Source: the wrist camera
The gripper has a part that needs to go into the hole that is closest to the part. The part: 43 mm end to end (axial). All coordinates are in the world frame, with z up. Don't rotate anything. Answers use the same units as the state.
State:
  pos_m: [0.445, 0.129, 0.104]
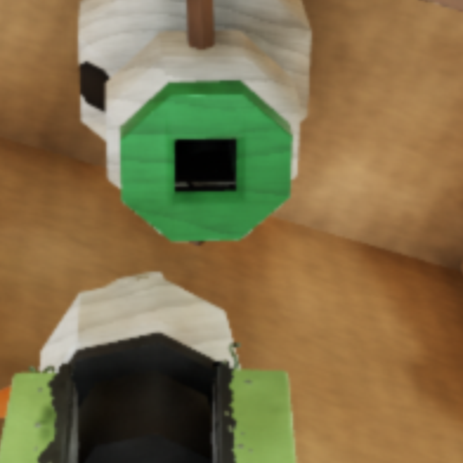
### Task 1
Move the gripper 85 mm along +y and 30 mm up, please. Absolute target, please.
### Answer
[0.445, 0.214, 0.134]
